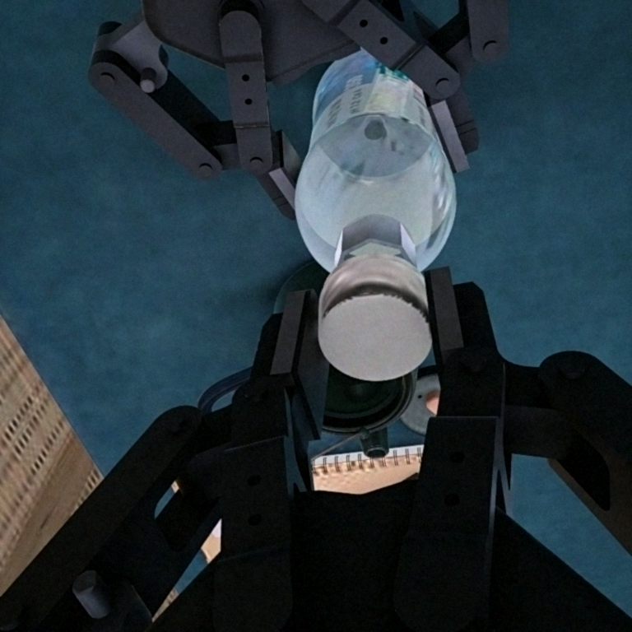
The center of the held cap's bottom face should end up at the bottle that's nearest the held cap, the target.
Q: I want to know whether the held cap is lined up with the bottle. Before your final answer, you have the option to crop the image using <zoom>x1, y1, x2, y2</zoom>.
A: <zoom>270, 170, 490, 390</zoom>
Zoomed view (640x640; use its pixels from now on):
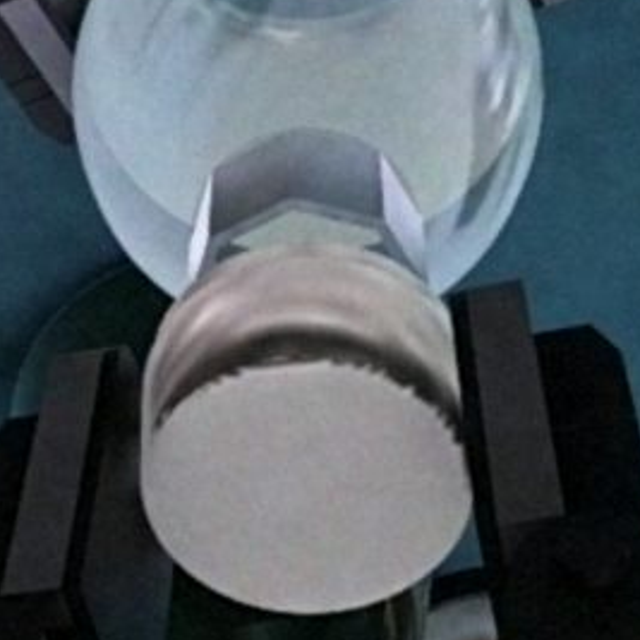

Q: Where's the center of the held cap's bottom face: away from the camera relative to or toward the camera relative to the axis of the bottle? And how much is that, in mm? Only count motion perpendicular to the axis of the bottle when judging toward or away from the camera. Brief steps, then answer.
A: Leading end at (306, 371), bottle at (305, 305)
Gap along the axis ≈ 18.1 mm
Pushed straight on, it lands at (306, 273)
Its miss has a component of 31.6 px toward the camera
Scale that way ≈ 8.18 px/mm
Offset = 31.6 / 8.18 = 3.9 mm
Final answer: toward, 3.9 mm

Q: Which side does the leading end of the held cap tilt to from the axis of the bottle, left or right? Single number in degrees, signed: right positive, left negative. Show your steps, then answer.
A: Leading end at (306, 371)
10 mm back along its center line: (307, 433)
If it were straight, that would be at (306, 431)
The difference has a component of 0.5 px right
At about 10.86 px/mm, that's 0.5 / 10.86 = 0.0 mm
Its rear end leans asin(0.0 / 10) = 0° that way
Final answer: 0

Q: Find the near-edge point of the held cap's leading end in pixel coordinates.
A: (307, 237)

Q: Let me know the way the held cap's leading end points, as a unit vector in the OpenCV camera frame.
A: [0.06, -0.59, 0.80]

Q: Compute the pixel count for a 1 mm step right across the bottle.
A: 9.6

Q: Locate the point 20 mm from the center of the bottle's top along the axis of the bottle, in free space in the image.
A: (305, 415)
